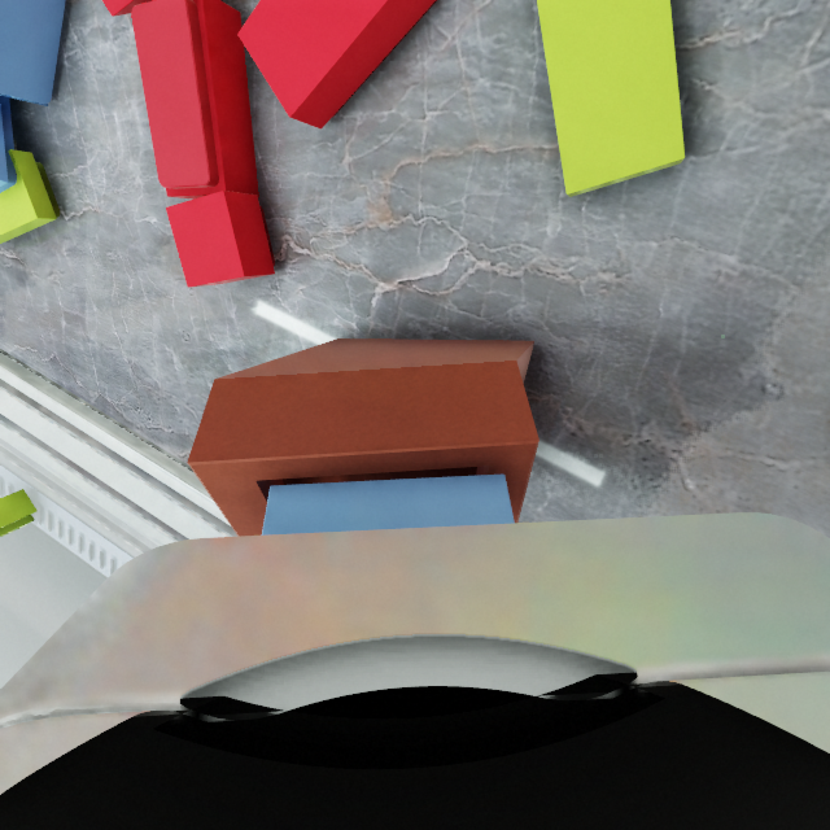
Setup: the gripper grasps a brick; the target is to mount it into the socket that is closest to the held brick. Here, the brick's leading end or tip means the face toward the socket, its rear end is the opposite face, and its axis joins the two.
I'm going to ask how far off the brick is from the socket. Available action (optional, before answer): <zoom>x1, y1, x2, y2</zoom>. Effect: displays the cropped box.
<zoom>110, 270, 590, 750</zoom>
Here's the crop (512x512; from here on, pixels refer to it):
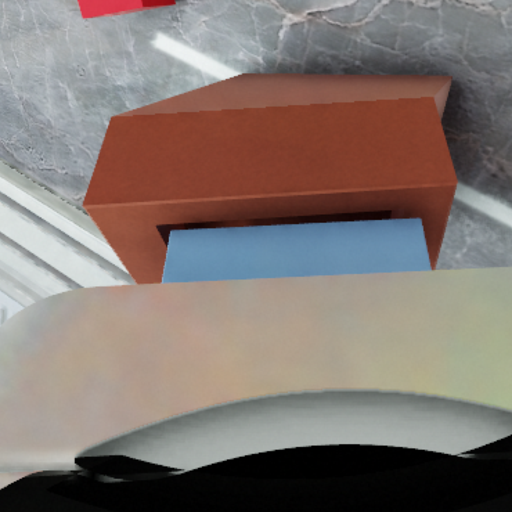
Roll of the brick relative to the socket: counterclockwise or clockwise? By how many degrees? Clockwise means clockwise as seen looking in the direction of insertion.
Clockwise, 1.5°
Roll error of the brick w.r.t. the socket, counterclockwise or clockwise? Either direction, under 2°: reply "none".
none
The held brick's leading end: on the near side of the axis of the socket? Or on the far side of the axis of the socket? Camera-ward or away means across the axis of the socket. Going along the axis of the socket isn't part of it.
Near side
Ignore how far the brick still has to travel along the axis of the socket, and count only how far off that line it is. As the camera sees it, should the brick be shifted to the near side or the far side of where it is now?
the far side
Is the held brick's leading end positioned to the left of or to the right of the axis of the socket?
Right
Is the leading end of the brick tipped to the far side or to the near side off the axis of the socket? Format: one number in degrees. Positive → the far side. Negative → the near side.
-1.2
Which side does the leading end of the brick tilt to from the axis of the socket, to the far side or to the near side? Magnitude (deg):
Near side, 1.2°
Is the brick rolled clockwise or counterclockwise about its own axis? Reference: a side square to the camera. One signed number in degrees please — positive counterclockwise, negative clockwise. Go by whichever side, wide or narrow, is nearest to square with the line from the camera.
2.3
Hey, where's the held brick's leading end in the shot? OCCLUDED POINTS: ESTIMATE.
[299, 254]
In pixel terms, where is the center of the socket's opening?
[285, 249]
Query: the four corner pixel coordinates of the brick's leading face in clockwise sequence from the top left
[170, 230], [421, 217], [407, 274], [196, 285]
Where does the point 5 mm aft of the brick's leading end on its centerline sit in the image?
[299, 270]
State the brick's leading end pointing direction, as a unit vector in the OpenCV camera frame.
[-0.05, -0.76, 0.64]
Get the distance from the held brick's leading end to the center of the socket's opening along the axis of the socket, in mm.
2.7 mm
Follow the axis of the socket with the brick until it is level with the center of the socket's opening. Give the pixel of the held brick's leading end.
[299, 245]
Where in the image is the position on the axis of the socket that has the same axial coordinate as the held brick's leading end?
[285, 258]
